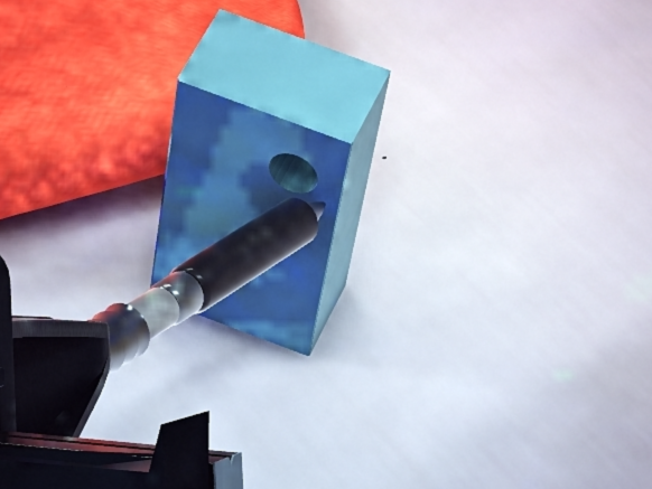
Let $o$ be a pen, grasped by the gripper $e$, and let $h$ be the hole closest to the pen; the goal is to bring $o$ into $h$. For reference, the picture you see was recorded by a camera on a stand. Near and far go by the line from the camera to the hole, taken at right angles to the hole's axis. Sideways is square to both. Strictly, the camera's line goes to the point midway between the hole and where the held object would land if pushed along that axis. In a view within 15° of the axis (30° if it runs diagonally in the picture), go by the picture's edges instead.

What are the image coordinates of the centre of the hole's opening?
[293, 173]

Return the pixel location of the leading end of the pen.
[323, 204]

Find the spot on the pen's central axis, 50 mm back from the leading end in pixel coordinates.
[192, 287]

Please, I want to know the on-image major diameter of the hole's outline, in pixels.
52 px

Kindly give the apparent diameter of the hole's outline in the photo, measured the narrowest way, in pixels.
35 px

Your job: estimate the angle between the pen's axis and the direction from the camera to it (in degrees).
36°

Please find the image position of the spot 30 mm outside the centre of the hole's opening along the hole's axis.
[238, 272]

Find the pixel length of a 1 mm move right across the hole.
4.9

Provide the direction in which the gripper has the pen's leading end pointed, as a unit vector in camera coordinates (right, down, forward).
[0.49, -0.33, 0.80]

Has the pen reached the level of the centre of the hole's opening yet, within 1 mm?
yes

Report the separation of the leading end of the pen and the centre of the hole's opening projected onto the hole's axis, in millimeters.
0.8 mm

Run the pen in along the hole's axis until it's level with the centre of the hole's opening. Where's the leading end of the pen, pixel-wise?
[325, 201]

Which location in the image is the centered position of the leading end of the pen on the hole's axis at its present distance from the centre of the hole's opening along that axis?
[291, 175]

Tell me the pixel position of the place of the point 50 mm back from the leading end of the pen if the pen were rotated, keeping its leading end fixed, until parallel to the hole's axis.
[233, 374]

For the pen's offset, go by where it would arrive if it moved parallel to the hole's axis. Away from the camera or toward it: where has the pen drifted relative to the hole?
Away from it

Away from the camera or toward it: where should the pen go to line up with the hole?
Toward it

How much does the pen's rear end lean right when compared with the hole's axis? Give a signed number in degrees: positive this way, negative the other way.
-17

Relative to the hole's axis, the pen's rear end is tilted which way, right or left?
left

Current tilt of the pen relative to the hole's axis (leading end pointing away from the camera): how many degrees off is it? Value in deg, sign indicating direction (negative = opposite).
15

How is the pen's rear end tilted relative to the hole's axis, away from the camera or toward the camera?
toward
